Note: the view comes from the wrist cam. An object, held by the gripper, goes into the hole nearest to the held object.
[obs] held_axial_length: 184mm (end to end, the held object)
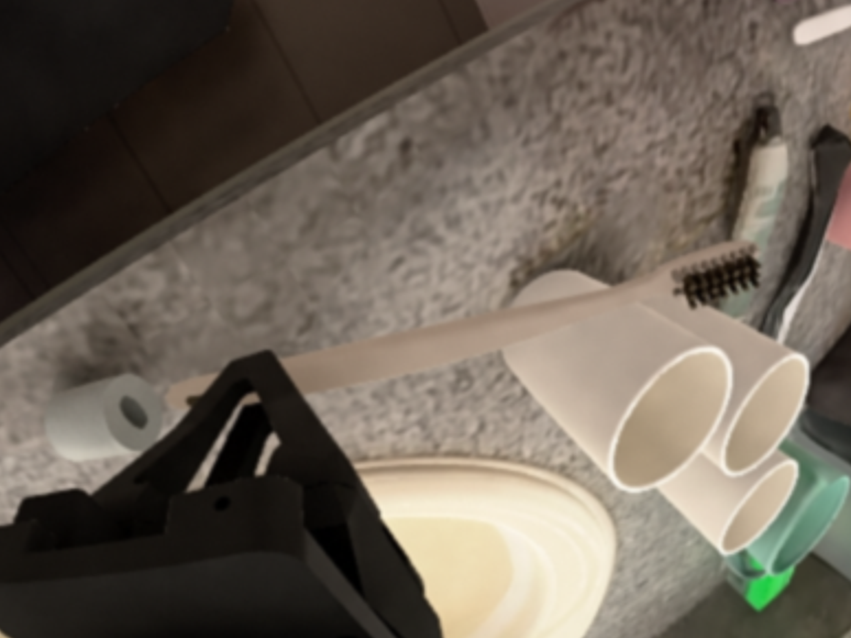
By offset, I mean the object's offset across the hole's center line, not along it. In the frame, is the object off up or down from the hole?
up
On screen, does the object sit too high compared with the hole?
Yes
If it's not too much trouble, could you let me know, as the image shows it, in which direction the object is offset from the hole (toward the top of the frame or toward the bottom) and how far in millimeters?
Toward the top of the frame, 2 mm
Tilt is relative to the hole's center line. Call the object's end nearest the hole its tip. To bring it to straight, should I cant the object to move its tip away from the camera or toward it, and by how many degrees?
Tip away from the camera, 10°
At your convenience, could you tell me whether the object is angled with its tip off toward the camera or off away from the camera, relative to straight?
Toward
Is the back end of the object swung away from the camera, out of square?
Yes
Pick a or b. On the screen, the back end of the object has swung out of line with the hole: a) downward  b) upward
a
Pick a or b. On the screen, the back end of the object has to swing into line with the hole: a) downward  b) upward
b
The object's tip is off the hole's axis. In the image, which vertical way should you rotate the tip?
Down
